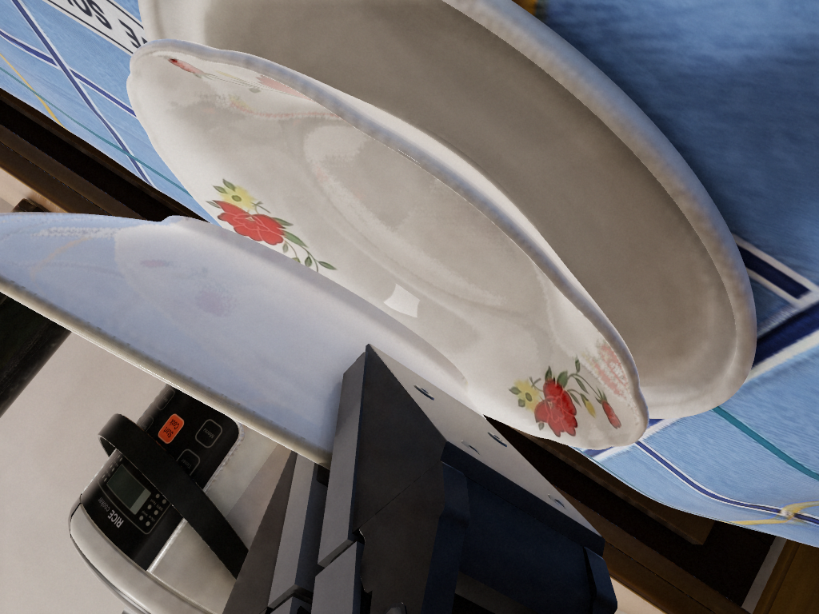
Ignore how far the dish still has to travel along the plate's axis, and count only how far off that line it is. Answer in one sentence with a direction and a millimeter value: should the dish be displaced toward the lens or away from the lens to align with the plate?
It should be displaced 15.8 mm away from the lens.
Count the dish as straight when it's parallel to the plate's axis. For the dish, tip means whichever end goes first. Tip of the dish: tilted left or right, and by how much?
Left by 7°
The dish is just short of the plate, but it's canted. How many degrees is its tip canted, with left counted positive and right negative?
+7°
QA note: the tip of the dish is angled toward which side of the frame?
Left
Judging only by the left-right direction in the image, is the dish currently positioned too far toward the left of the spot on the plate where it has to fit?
Yes
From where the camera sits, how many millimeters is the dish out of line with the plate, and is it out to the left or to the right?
7.4 mm, to the left
